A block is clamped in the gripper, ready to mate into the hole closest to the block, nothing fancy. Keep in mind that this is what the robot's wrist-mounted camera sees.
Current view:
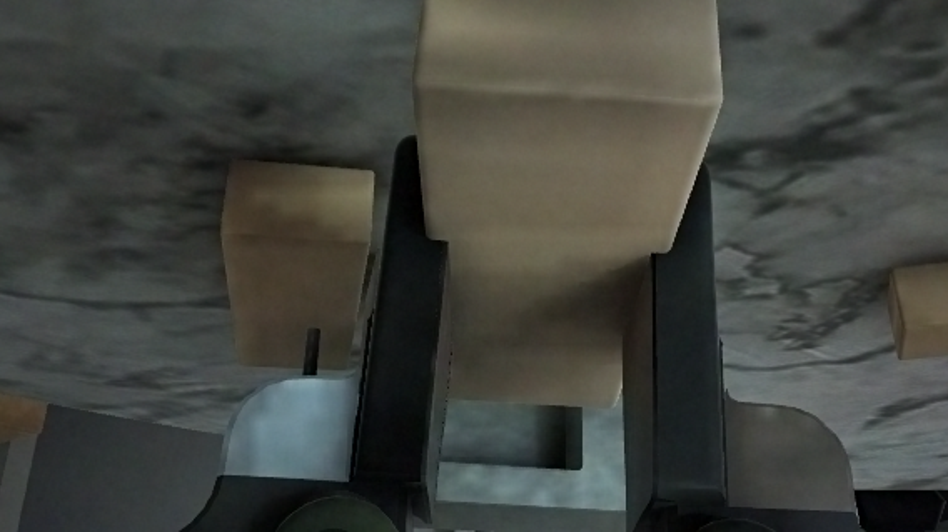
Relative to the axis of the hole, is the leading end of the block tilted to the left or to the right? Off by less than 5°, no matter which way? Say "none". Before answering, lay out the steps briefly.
Leading end at (530, 357)
50 mm back along its center line: (551, 180)
If it were straight, that would be at (638, 210)
The difference has a component of 84.4 px to the left
At about 9.28 px/mm, that's 84.4 / 9.28 = 9.1 mm
Its back end leans asin(9.1 / 50) = 10° that way, so its leading end points to the right
Answer: right
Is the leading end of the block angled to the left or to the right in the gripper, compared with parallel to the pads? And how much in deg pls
0°
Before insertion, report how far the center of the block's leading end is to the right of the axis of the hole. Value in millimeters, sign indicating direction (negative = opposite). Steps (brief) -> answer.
Leading end at (530, 357), hole at (512, 419)
Gap along the axis ≈ 57.9 mm
Pushed straight in, it lands at (464, 448)
Its miss has a component of 47.6 px to the left
Scale that way ≈ 4.95 px/mm
Offset = 47.6 / 4.95 = 9.6 mm
Answer: -9.6
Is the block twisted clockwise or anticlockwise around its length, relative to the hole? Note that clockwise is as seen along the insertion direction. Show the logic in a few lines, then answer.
Across its leading end, its midline runs from (444, 352) to (615, 362)
Matched to the hole, that would run from (444, 356) to (615, 359)
So it's rolled about 2° clockwise
Answer: clockwise
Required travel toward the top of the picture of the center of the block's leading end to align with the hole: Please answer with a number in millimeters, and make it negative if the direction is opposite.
+6.3
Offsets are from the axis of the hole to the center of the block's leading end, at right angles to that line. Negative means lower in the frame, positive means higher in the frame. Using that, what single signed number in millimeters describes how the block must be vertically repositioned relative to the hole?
+6.3 mm
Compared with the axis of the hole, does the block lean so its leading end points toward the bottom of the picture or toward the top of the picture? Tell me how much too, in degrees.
3° down
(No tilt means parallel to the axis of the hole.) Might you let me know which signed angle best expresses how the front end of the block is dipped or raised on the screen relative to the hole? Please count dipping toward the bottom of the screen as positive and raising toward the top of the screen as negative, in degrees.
+3°
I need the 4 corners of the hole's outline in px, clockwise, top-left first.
(442, 368), (581, 379), (582, 470), (437, 461)
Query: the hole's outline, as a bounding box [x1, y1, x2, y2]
[437, 368, 582, 470]
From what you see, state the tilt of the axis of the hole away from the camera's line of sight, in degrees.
19
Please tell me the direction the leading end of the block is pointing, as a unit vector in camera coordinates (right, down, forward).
[-0.05, 0.53, 0.85]
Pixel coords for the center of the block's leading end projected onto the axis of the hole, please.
(592, 322)
